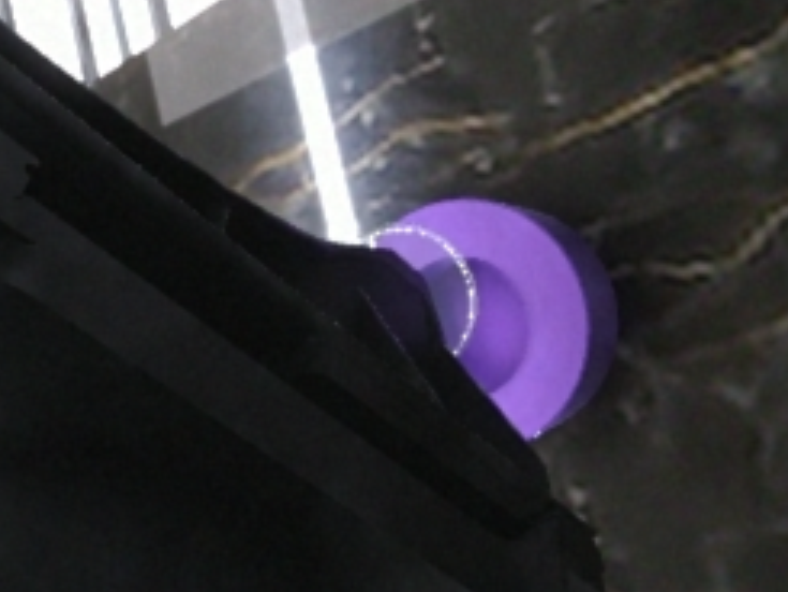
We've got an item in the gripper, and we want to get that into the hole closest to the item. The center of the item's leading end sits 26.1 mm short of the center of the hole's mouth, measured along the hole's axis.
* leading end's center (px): (405, 300)
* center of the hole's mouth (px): (458, 328)
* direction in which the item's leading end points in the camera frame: [0.51, -0.19, 0.84]
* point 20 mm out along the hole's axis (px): (427, 332)
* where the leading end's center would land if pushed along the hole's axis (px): (447, 297)
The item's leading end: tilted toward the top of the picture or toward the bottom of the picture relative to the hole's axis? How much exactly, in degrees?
up, 8°
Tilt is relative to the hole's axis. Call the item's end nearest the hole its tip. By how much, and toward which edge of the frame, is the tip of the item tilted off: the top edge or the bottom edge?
8° toward the top edge
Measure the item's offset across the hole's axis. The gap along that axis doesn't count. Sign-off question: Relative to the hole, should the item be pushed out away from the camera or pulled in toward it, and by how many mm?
In toward the camera, 2 mm
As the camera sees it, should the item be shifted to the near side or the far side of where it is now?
the near side
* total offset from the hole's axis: 9 mm
